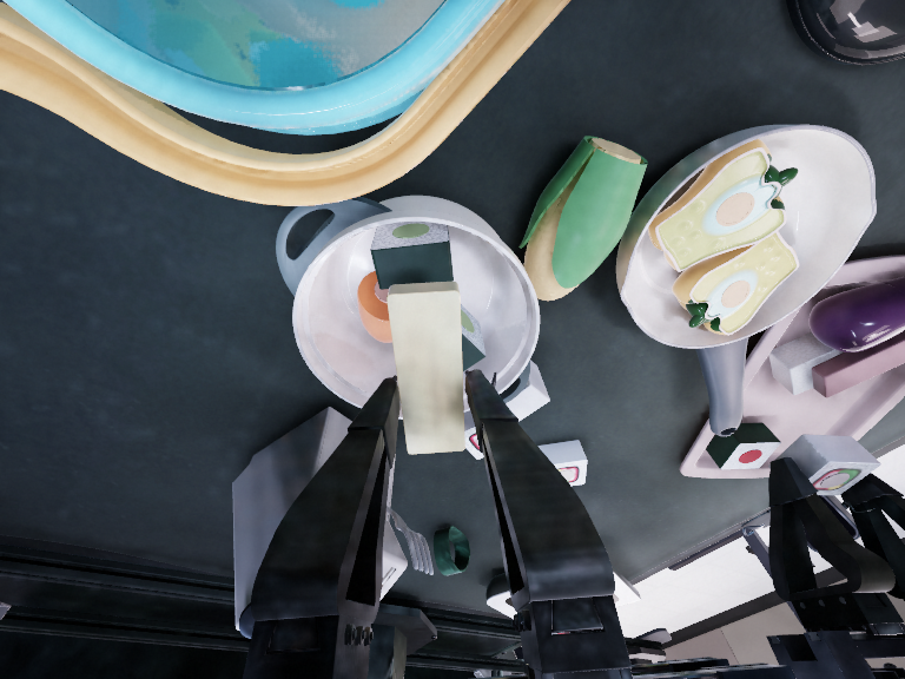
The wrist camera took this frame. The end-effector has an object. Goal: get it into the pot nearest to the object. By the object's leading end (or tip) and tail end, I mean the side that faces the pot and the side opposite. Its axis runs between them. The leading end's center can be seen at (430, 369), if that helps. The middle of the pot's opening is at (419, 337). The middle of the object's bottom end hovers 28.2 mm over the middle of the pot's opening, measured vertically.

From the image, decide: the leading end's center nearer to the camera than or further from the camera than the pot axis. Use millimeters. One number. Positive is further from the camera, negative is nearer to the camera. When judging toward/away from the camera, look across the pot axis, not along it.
-4.7
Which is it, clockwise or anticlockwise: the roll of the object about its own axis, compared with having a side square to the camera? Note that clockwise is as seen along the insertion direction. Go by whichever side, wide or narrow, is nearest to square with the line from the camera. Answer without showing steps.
Anticlockwise
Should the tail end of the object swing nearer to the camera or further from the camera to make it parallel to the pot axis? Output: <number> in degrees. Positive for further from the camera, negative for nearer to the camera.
8
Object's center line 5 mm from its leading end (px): (430, 375)
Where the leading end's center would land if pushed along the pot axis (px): (429, 329)
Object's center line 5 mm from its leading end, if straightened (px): (430, 377)
